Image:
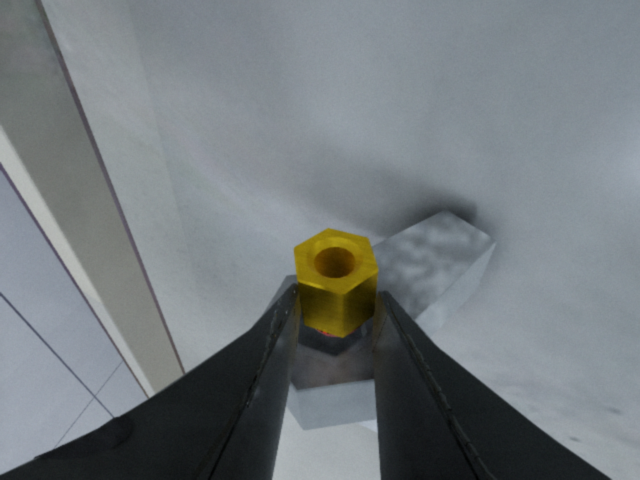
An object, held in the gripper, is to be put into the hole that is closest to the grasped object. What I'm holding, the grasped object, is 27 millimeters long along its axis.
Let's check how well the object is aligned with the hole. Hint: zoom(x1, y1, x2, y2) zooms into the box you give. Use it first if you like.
zoom(260, 210, 460, 410)
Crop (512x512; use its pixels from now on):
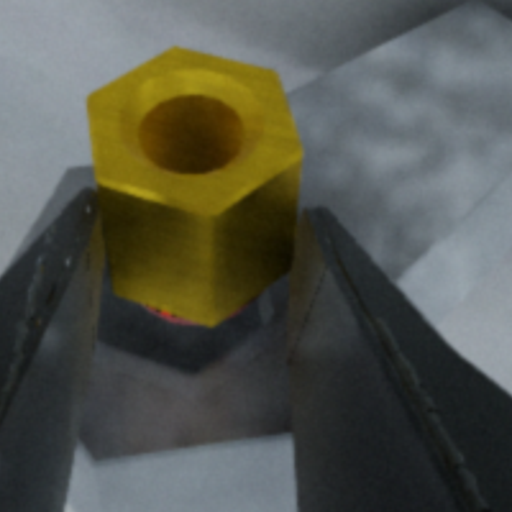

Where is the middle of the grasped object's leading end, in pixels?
[195, 262]

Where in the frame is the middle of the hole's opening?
[176, 282]

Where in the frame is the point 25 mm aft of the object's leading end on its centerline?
[191, 133]

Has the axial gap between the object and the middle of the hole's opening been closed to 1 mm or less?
No

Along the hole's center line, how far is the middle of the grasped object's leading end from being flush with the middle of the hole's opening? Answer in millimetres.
7.3 mm

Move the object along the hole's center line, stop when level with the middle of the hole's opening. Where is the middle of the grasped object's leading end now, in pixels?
[195, 294]

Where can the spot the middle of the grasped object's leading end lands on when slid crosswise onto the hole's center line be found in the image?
[176, 251]

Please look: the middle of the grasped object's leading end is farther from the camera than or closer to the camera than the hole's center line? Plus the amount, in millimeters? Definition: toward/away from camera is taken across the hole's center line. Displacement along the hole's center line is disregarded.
Closer, 1.9 mm

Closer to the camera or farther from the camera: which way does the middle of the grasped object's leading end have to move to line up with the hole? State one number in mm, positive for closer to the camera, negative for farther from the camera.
-1.9

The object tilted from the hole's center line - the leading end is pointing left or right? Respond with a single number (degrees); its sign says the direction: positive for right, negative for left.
1.0
